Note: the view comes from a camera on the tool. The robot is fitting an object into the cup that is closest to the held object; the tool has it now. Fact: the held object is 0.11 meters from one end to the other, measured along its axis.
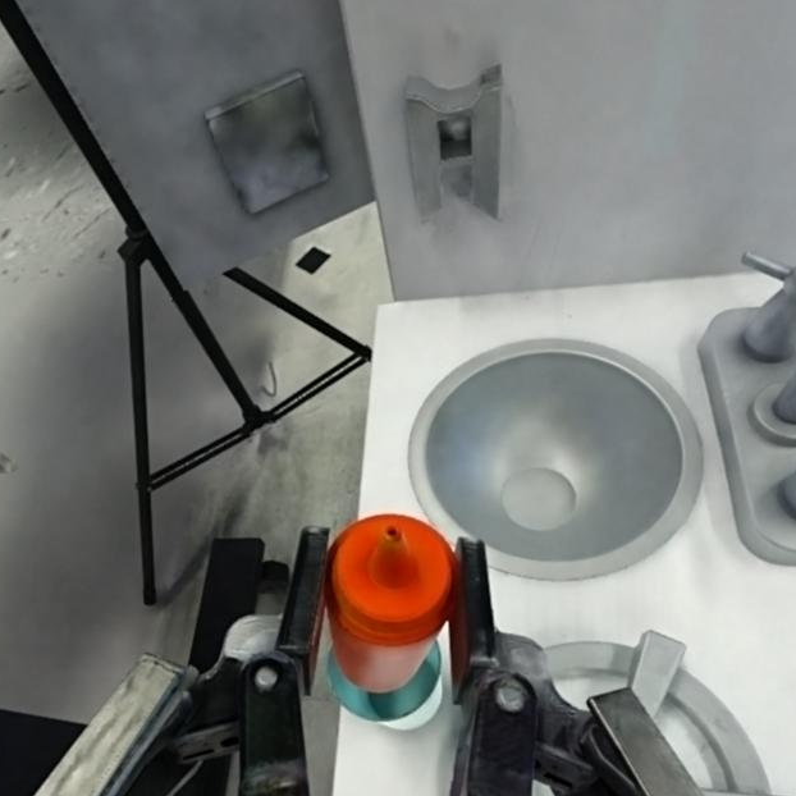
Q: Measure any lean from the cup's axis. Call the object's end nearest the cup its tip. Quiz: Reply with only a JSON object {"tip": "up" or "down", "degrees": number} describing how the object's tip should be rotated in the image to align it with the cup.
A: {"tip": "down", "degrees": 1.7}
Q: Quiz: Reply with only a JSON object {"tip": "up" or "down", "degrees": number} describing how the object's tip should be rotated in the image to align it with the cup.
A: {"tip": "down", "degrees": 1.7}
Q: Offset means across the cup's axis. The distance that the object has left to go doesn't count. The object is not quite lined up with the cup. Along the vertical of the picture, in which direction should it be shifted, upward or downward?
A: Downward
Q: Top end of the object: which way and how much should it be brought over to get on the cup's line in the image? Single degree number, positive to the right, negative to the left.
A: -11.7°
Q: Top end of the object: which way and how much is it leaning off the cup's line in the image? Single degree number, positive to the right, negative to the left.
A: 11.7°
